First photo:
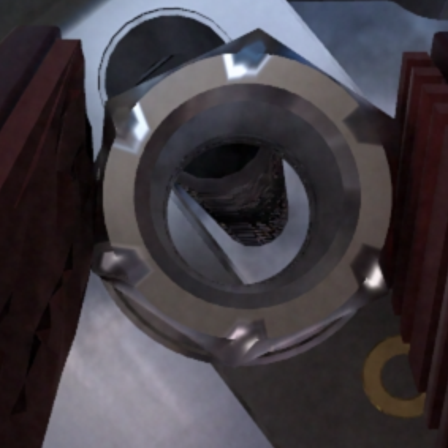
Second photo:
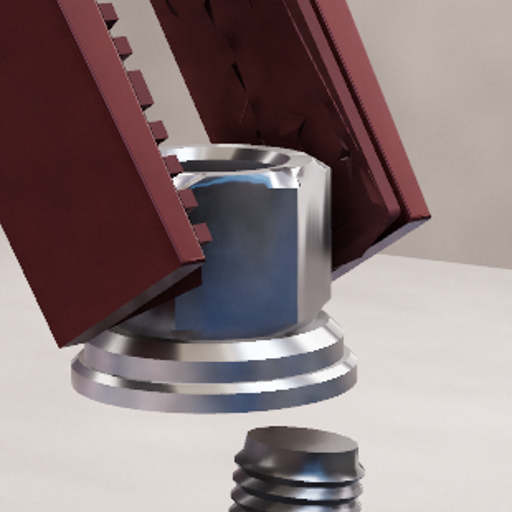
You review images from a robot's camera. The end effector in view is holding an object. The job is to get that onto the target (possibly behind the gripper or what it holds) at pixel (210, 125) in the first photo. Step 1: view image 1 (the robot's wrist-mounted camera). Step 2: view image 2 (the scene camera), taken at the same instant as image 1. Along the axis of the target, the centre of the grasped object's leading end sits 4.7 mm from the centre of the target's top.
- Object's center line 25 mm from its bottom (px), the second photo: [212, 159]
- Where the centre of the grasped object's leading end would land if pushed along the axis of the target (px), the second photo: [210, 420]
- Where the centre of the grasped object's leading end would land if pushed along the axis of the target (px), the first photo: [241, 218]
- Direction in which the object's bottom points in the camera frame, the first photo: [0.00, 0.03, 1.00]
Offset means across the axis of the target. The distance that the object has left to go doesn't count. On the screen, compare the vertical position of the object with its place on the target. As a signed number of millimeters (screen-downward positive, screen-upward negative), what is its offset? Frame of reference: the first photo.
+11 mm
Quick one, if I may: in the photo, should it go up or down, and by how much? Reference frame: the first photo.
Up, 11 mm
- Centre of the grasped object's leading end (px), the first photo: [238, 213]
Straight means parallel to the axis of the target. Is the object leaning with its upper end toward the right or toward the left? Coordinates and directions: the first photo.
Its upper end is leaning toward the right.
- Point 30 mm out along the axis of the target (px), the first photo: [168, 39]
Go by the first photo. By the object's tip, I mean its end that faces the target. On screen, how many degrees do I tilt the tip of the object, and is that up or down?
4°, down
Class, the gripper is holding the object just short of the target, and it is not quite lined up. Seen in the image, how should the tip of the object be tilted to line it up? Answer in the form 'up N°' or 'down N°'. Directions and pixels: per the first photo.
down 4°
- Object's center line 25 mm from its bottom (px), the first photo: [247, 195]
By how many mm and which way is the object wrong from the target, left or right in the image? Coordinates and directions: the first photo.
3 mm right
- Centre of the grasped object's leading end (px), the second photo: [214, 379]
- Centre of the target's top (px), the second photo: [302, 439]
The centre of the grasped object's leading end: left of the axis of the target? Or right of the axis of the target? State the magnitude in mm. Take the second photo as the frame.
Left, 10 mm
